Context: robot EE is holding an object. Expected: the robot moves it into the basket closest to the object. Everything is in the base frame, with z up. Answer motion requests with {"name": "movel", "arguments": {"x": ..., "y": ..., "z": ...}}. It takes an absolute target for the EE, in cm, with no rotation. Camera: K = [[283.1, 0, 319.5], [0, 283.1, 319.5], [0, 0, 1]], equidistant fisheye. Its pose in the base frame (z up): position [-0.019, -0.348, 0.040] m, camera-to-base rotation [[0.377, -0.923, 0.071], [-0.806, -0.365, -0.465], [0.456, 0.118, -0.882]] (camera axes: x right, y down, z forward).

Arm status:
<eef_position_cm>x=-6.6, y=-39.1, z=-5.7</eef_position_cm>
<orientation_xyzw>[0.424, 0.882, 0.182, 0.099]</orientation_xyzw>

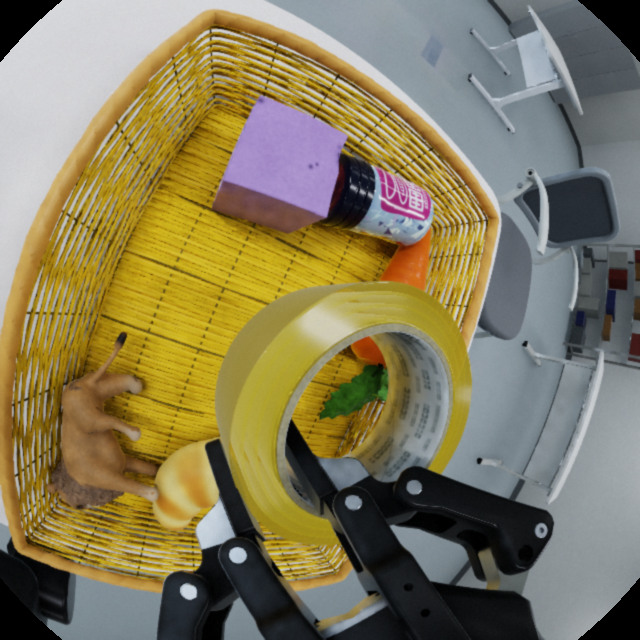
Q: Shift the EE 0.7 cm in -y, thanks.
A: {"name": "movel", "arguments": {"x": -6.6, "y": -39.8, "z": -5.7}}
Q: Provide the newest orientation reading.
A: [0.424, 0.882, 0.182, 0.099]
